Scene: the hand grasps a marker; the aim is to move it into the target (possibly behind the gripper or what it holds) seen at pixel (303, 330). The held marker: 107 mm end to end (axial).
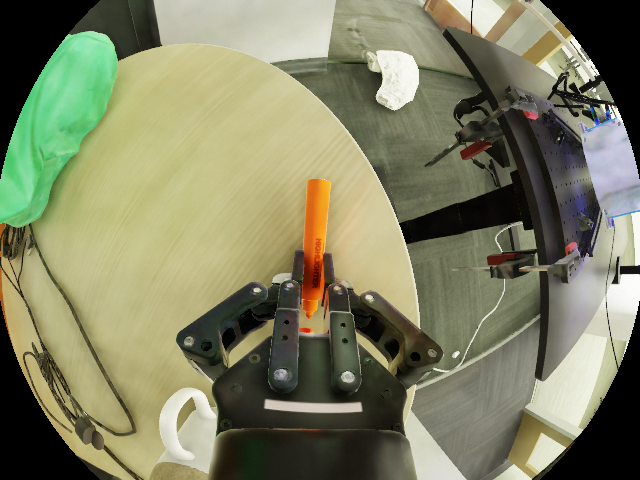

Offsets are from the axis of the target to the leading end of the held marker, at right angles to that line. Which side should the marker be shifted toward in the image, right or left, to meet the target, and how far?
Left, 5 mm
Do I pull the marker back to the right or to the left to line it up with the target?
left
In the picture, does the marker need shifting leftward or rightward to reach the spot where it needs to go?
It needs shifting leftward.
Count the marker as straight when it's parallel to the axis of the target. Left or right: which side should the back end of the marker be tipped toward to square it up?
Left
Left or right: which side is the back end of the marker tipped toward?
Right
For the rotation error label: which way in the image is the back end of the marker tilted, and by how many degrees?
Right, 5°
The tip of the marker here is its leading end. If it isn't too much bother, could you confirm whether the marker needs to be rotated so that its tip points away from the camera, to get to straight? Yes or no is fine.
No
